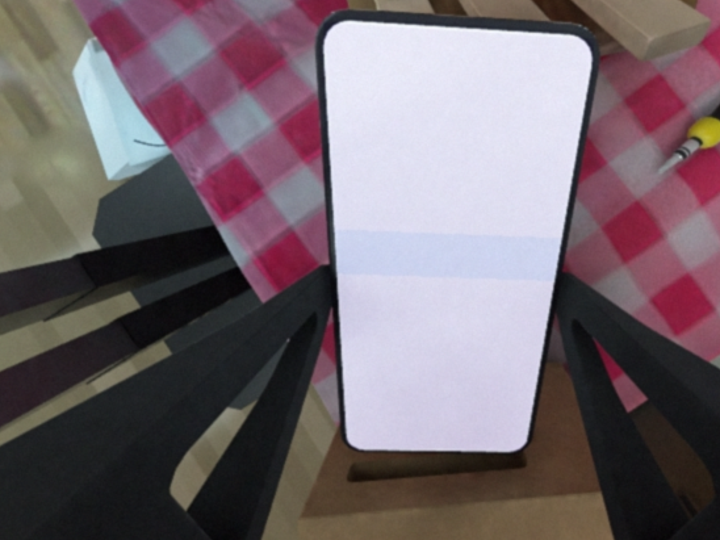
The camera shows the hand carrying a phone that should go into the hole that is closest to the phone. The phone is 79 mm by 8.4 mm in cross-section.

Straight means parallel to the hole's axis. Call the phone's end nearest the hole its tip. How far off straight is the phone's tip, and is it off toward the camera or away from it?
16.2°, away from the camera
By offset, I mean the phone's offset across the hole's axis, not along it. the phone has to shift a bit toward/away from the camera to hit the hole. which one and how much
away, 7.3 mm
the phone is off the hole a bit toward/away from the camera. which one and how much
toward, 7.3 mm
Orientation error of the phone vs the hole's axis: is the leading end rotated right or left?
left
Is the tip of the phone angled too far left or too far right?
Too far left
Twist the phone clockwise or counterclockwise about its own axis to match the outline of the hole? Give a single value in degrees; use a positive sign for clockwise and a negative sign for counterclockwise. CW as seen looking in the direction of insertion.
0.1
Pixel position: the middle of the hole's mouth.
[437, 465]
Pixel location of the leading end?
[436, 445]
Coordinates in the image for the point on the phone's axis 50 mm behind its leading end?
[442, 350]
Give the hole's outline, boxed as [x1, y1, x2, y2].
[348, 449, 527, 481]
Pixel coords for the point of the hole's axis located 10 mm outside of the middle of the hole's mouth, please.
[436, 443]
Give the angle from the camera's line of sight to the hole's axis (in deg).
46.5°
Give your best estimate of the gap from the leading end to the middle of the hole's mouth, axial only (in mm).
15.5 mm
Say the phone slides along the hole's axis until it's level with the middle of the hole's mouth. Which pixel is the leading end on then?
[439, 480]
